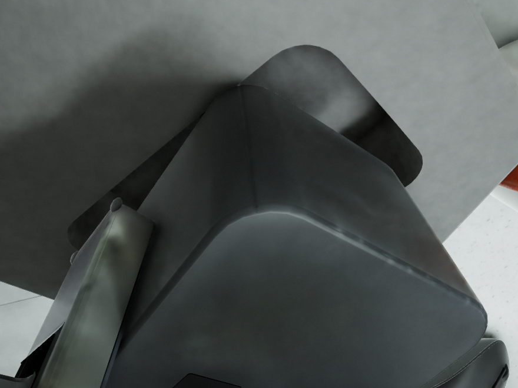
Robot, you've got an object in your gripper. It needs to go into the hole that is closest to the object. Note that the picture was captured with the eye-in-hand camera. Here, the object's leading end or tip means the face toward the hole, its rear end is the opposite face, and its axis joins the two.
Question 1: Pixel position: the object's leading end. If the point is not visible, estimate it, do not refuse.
[230, 248]

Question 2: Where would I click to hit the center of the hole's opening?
[243, 204]

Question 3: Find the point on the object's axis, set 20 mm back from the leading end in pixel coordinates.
[234, 316]

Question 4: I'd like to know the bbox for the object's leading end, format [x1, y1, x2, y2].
[65, 65, 410, 366]

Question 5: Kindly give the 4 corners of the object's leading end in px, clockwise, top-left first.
[236, 65], [410, 178], [227, 366], [65, 312]

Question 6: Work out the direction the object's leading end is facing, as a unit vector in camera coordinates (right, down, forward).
[-0.11, -0.51, 0.85]

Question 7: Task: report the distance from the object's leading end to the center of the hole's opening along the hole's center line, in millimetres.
8.5 mm

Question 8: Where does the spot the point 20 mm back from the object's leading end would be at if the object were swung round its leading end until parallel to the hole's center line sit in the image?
[237, 328]

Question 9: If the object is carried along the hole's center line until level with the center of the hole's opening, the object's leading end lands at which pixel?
[228, 220]

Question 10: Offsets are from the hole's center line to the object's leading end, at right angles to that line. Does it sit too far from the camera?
Yes.

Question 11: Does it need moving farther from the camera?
No.

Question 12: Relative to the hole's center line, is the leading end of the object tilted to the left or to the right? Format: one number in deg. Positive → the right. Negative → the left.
0.5

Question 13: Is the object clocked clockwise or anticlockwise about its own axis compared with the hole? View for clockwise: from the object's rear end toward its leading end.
Anticlockwise

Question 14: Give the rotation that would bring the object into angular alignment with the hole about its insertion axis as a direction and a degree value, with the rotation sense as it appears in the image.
clockwise 12.4 deg

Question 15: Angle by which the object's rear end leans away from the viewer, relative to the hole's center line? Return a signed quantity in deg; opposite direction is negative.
-12.2

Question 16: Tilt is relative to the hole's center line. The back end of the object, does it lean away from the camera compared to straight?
No

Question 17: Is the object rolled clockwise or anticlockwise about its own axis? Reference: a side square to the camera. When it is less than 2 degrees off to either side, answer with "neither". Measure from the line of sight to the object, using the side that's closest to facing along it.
Clockwise

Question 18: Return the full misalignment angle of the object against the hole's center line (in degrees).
12.2 degrees
